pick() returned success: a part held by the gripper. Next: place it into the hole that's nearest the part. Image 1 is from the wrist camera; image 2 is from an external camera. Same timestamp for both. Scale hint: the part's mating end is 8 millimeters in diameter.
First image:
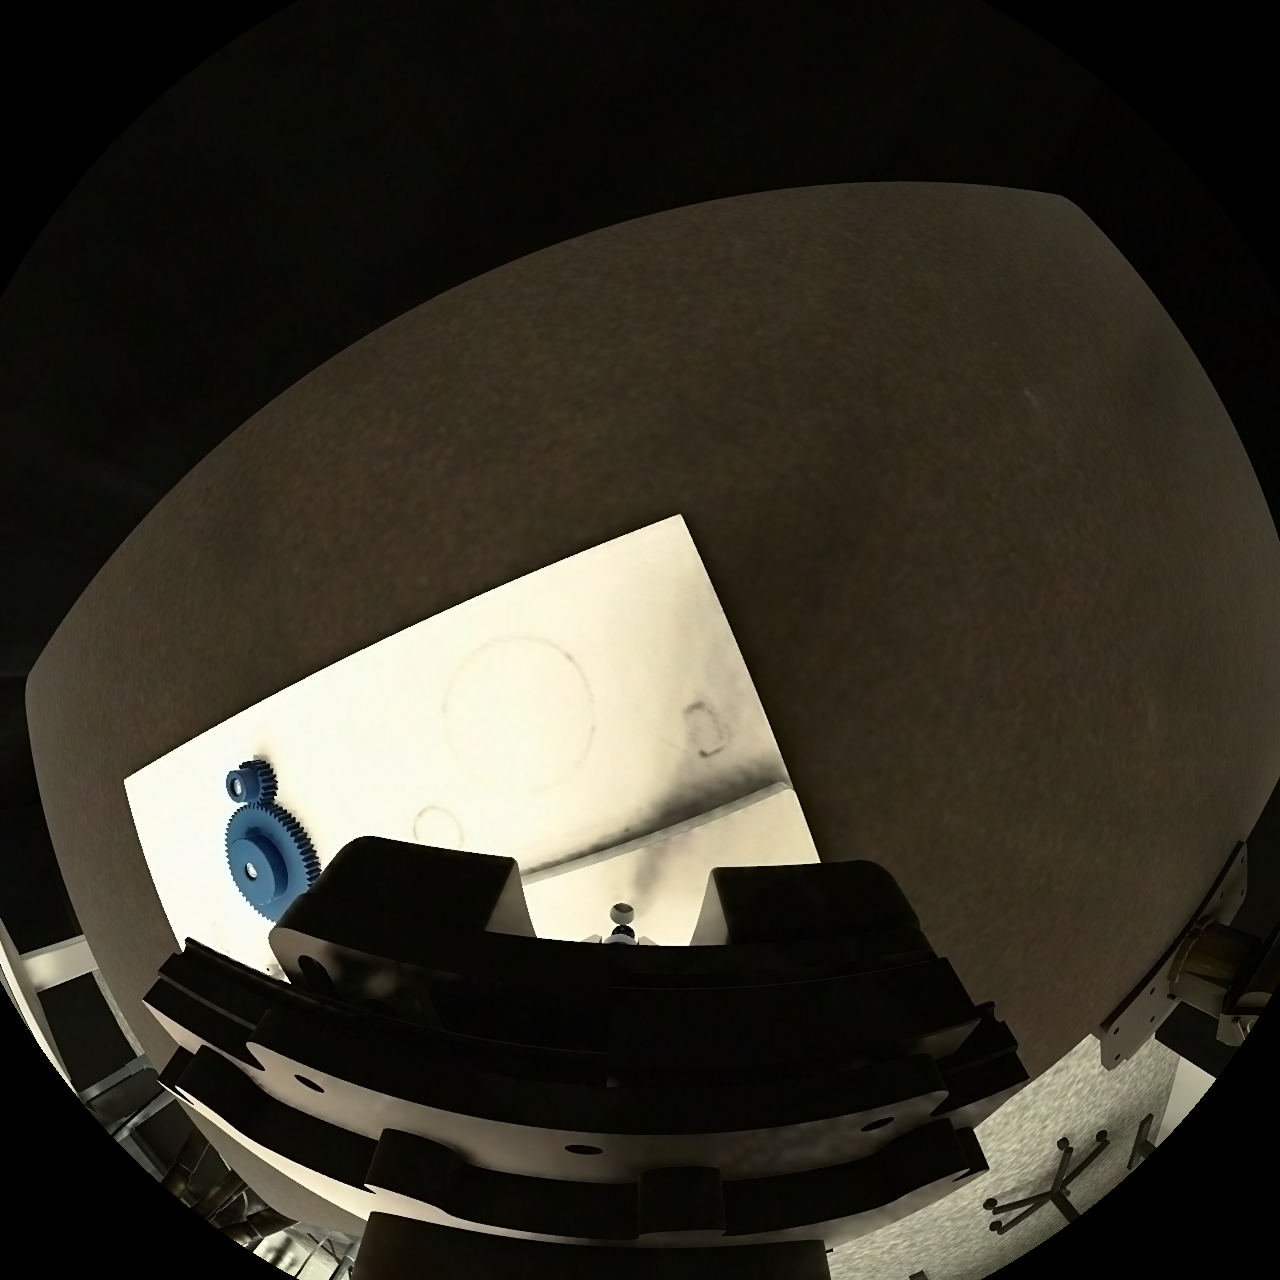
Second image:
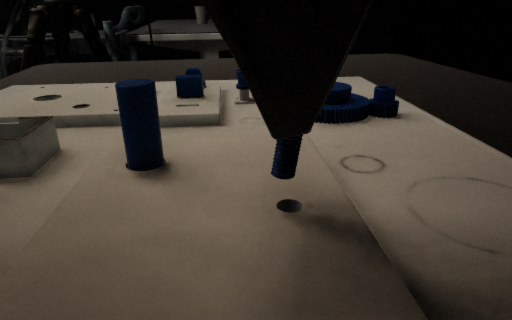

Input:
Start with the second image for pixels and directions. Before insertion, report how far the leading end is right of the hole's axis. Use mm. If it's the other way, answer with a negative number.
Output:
-2.7

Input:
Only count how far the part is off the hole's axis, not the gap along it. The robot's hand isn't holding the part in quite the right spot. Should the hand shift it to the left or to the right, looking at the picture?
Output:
It should shift it to the right.

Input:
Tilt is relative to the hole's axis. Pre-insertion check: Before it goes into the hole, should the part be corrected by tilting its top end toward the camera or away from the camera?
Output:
Its top end should be tilted 2° away from the camera.

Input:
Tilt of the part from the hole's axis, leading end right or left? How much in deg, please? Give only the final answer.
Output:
left, 8°

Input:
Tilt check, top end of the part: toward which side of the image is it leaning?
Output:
Right
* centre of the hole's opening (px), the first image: (622,914)
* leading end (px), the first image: (623,934)
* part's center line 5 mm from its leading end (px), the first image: (622,939)
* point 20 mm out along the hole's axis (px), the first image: (617,938)
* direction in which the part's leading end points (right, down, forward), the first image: [0.03, 0.26, 0.97]
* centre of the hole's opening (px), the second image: (289,205)
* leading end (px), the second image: (282,174)
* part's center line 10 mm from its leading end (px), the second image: (287,147)
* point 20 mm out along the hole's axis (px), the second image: (291,153)
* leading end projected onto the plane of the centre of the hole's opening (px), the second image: (282,206)
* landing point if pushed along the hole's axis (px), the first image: (625,920)

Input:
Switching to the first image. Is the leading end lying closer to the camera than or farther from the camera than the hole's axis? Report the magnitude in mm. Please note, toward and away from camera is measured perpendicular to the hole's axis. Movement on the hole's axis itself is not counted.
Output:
farther, 2.2 mm

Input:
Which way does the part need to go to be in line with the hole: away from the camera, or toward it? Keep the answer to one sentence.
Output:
It needs to go toward the camera.

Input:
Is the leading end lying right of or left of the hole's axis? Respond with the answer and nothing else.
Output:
right
